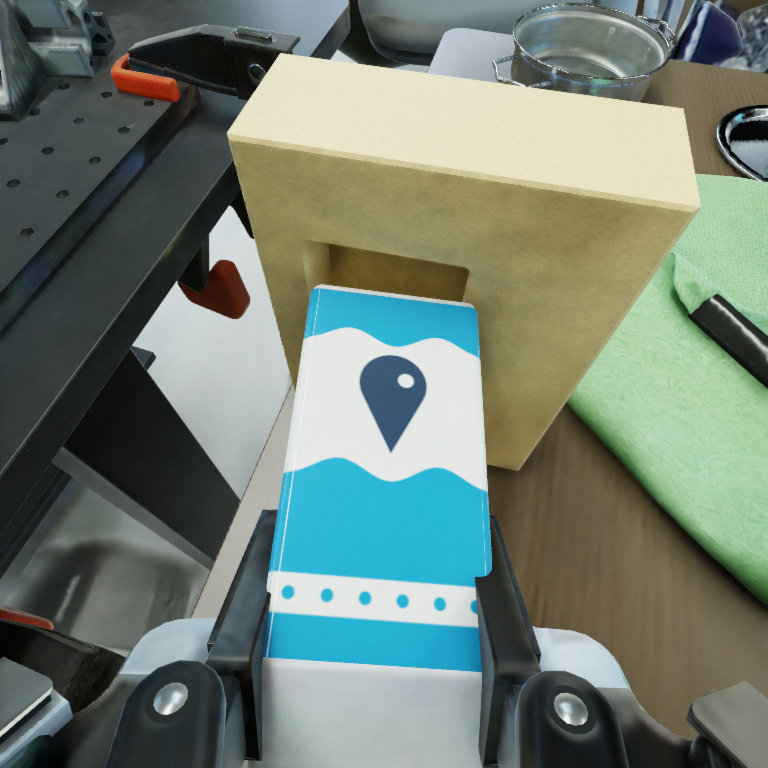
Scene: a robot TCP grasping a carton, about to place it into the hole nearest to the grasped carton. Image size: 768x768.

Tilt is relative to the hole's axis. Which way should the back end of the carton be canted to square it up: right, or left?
It should be canted left.
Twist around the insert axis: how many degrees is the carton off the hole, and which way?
6°, clockwise
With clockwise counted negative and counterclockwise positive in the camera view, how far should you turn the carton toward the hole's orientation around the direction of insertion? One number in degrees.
+6°
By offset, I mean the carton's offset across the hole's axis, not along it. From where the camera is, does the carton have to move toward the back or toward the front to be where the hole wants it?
front
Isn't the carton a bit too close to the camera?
No
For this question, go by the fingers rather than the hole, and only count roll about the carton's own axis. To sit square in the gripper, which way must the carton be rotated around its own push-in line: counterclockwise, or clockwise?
It must be rotated counterclockwise, by 7 degrees.
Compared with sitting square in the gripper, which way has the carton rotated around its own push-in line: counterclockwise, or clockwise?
It has rotated clockwise, by 7 degrees.
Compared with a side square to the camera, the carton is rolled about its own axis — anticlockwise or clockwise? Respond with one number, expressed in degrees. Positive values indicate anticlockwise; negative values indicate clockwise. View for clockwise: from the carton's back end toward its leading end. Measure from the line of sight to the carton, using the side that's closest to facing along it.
-5
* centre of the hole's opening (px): (383, 311)
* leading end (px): (385, 337)
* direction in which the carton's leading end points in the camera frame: [0.05, -0.86, 0.50]
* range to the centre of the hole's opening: 12.9 cm
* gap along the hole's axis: 4 mm
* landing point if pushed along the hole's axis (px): (388, 327)
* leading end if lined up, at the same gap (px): (380, 321)
